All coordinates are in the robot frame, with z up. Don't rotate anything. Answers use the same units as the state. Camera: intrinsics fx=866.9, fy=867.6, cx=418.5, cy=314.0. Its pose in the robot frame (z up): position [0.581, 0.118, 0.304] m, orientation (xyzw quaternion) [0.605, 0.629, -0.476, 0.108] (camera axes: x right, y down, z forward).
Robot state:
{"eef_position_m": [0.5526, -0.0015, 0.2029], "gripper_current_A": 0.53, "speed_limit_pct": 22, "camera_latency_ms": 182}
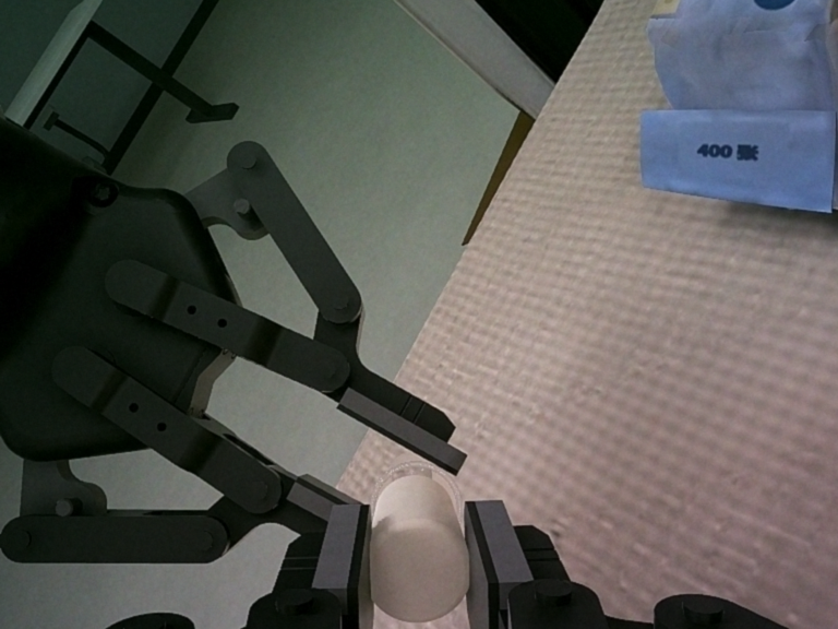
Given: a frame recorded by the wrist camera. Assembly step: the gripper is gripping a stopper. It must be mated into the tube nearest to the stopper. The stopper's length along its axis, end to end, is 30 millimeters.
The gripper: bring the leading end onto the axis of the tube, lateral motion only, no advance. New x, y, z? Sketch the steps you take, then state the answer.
Now at [0.5526, -0.0015, 0.2029]
Move by [-0.0001, 0.0002, -0.0003]
x: 0.5526 - 0.0001 = 0.5525
y: -0.0015 + 0.0002 = -0.0013
z: 0.2029 - 0.0003 = 0.2026
So: [0.5525, -0.0013, 0.2026]
